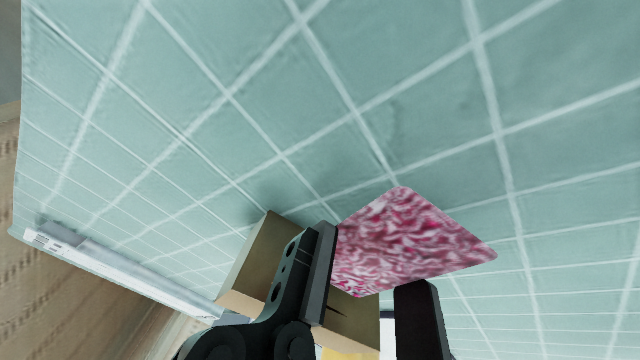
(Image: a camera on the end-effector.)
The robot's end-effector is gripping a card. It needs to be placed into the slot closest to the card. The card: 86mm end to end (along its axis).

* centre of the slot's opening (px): (311, 299)
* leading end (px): (322, 280)
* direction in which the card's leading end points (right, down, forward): [-0.56, 0.54, 0.63]
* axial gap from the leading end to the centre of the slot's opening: 14.2 mm
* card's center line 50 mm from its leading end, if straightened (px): (381, 253)
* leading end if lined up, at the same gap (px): (324, 295)
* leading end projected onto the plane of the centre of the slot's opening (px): (310, 285)
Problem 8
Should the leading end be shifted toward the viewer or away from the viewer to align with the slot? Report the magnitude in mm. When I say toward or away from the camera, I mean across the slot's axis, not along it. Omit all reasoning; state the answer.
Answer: toward, 2.1 mm
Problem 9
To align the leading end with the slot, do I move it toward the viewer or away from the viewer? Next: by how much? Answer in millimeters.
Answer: toward, 2.1 mm
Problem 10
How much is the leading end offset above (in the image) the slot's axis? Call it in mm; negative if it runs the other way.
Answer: 8.1
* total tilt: 1 degree
